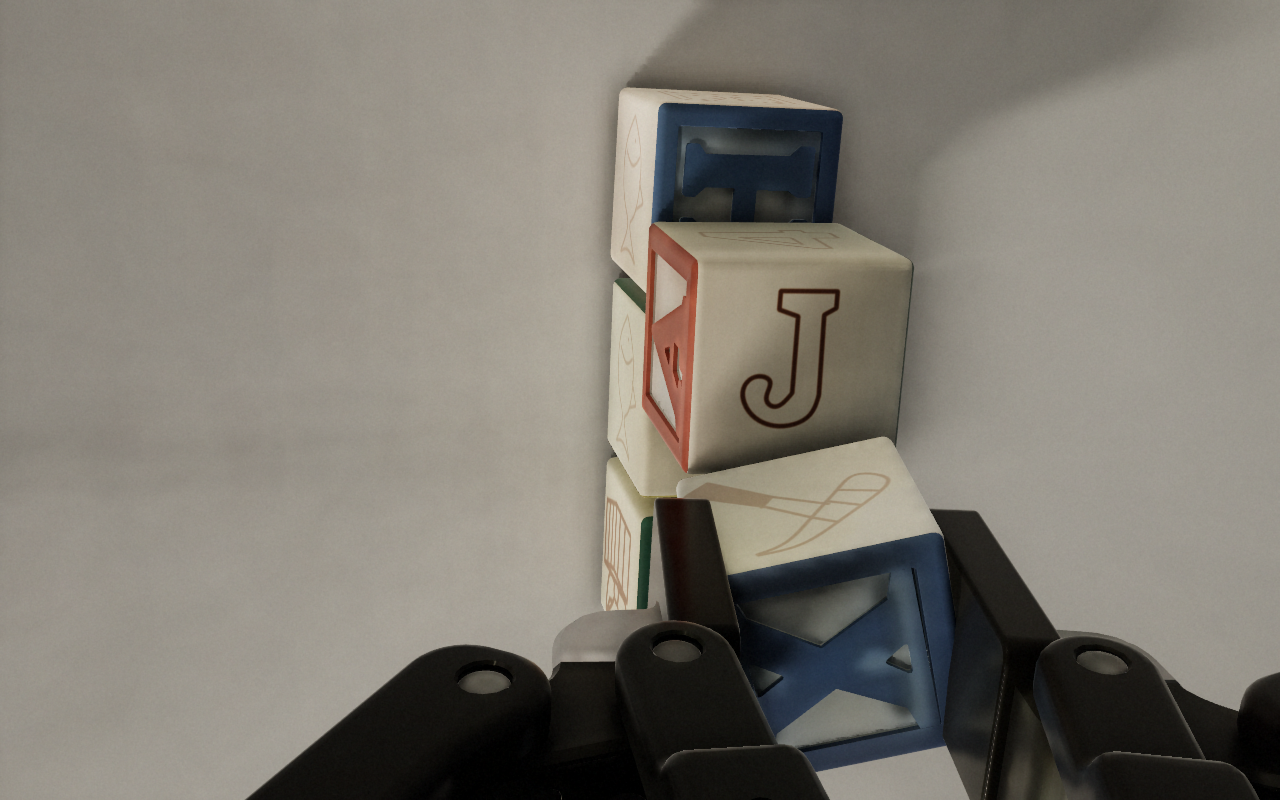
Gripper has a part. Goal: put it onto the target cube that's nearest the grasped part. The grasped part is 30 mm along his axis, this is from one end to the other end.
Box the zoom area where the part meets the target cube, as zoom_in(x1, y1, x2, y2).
zoom_in(570, 290, 970, 690)
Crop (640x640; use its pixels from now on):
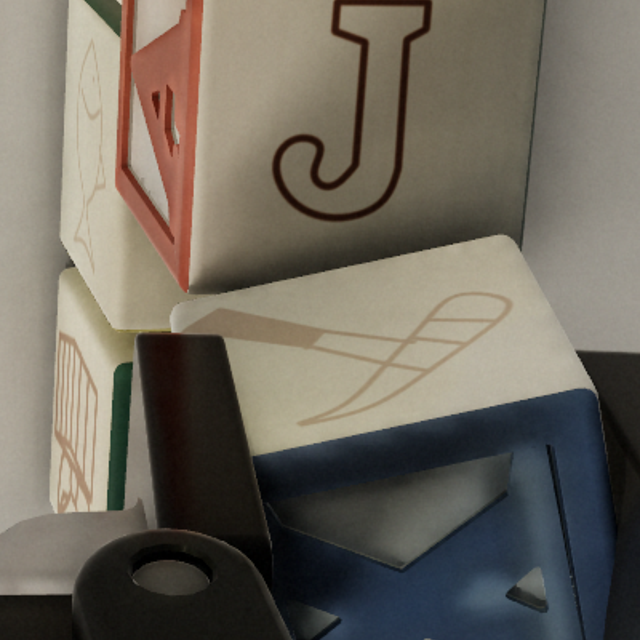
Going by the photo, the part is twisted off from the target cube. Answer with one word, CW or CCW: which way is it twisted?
CCW
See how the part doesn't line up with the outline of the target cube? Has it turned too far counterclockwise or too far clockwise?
counterclockwise
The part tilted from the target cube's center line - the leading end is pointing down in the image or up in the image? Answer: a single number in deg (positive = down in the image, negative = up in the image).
-3
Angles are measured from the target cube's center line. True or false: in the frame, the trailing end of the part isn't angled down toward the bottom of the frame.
False
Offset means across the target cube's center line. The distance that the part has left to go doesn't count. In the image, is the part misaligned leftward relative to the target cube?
No
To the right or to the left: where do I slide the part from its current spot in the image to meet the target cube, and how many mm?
To the left, 0.8 mm
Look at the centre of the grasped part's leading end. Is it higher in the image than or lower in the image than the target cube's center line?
lower
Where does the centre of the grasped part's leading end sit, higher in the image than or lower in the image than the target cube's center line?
lower
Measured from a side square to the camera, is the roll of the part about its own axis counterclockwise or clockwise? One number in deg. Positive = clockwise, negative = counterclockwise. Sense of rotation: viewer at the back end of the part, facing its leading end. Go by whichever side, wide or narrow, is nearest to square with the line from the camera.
6
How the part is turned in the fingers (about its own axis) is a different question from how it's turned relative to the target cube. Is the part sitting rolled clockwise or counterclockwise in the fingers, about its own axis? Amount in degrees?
counterclockwise, 15 degrees
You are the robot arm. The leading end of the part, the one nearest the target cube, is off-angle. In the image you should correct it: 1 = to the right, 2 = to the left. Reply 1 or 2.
2
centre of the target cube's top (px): (258, 260)
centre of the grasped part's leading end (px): (368, 414)
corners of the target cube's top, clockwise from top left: (117, 189), (404, 182), (392, 328), (111, 340)
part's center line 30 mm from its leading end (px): (429, 600)
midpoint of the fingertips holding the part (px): (381, 454)
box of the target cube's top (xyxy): [111, 182, 404, 340]
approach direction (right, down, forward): [-0.20, -0.29, 0.93]
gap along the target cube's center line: 32.9 mm
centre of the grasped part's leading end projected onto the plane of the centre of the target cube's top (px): (265, 285)
